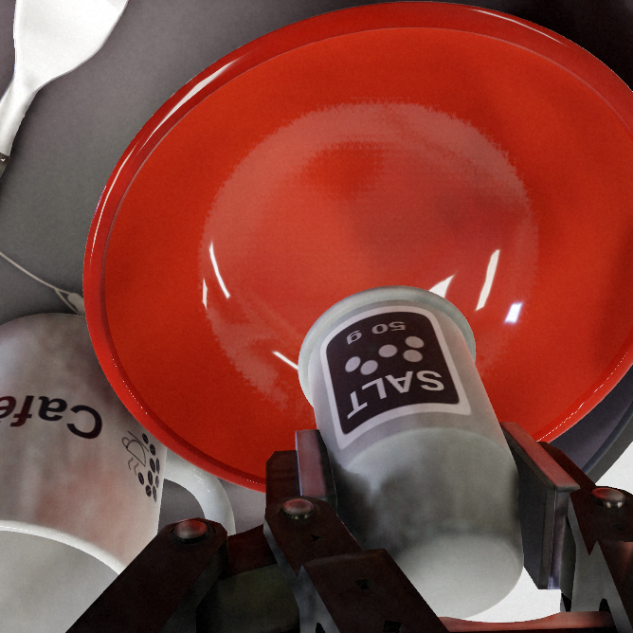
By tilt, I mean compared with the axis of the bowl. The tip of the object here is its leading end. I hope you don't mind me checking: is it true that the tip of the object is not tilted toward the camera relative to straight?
Yes

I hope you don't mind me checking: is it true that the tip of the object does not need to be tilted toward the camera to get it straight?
No

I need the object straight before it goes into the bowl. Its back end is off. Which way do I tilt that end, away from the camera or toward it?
Away from the camera.

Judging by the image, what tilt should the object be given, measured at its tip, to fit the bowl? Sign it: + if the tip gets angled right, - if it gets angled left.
2°

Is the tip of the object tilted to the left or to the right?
The tip is tilted to the left.

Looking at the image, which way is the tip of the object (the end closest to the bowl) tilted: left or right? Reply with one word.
left

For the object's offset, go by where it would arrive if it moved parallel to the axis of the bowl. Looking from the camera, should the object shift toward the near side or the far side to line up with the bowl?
Near side

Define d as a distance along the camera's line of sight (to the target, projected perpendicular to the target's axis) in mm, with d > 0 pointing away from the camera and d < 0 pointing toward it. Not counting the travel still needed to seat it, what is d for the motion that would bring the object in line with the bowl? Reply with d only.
-1.2

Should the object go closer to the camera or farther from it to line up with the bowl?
Closer
